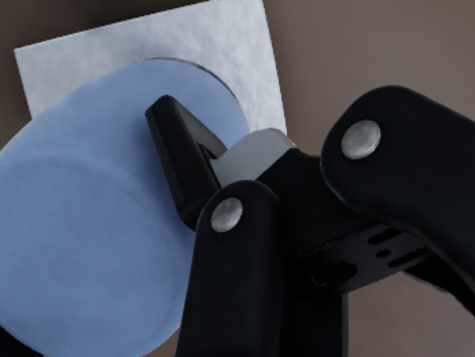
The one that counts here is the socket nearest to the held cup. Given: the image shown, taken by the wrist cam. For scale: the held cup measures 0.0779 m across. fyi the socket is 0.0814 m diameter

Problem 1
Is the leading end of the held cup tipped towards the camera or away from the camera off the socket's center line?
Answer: away

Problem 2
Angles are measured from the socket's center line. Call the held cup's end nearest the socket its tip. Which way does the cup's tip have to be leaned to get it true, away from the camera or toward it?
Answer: Toward

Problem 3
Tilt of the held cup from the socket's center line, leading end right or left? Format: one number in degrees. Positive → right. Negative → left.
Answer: 6

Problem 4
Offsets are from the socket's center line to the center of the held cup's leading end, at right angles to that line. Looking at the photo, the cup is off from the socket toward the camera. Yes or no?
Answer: Yes

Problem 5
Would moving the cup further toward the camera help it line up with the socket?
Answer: No

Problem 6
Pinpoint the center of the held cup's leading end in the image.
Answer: (160, 151)

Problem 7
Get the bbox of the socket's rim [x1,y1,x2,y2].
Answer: [83, 57, 246, 215]

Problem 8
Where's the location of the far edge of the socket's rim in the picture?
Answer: (141, 211)

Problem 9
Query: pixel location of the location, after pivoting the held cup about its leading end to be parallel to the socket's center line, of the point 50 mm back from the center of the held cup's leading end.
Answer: (144, 200)
